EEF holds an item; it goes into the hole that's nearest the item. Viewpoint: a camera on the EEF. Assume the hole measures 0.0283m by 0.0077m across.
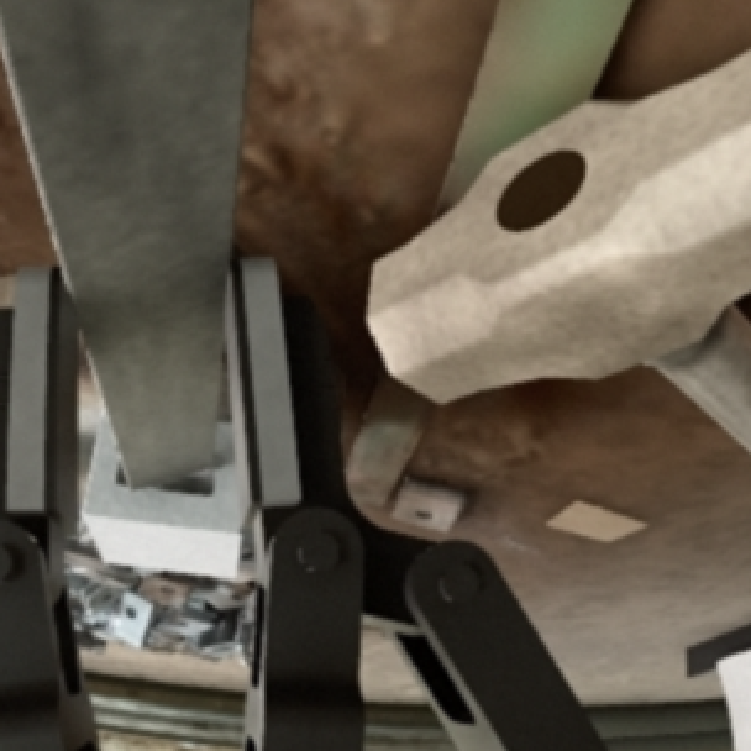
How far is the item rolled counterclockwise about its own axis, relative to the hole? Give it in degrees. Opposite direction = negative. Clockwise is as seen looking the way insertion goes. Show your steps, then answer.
Across its leading end, its midline runs from (129, 486) to (211, 462)
Matched to the hole, that would run from (127, 468) to (213, 479)
So it's rolled about 24° counterclockwise
Answer: 24
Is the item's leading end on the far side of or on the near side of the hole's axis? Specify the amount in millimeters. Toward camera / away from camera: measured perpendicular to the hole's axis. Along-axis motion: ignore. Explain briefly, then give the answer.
Leading end at (170, 474), hole at (165, 478)
Gap along the axis ≈ 0.7 mm
Pushed straight in, it lands at (170, 475)
Its miss has a component of 2.5 px to the far side
Scale that way ≈ 3.26 px/mm
Offset = 2.5 / 3.26 = 0.8 mm
Answer: far side, 0.8 mm
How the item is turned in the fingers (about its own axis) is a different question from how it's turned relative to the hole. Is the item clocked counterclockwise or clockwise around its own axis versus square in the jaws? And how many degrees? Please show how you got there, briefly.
Across its leading end, its midline runs from (129, 486) to (211, 462)
Square in the fingers, that would run from (127, 475) to (213, 472)
So it's rolled about 14° counterclockwise
Answer: counterclockwise, 14°
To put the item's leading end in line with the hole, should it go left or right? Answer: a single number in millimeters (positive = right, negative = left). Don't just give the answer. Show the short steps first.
Leading end at (170, 474), hole at (165, 478)
Gap along the axis ≈ 0.7 mm
Pushed straight in, it lands at (170, 475)
Its miss has a component of 5.3 px right
Scale that way ≈ 3.5 px/mm
Offset = 5.3 / 3.5 = 1.5 mm
Answer: -1.5
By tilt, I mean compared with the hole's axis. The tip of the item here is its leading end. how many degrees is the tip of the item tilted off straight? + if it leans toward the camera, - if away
-7°
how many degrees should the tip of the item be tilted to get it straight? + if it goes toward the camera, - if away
+7°
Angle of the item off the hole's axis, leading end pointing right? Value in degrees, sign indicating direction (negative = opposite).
0
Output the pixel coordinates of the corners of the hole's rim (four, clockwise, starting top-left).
(119, 459), (216, 471), (213, 496), (114, 484)
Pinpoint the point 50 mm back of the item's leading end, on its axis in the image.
(164, 421)
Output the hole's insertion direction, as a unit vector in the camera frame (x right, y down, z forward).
[-0.01, 0.53, 0.85]
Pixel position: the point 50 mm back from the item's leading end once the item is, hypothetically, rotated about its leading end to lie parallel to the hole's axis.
(160, 397)
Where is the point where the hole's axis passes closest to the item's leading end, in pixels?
(165, 477)
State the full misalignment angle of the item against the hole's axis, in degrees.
7°
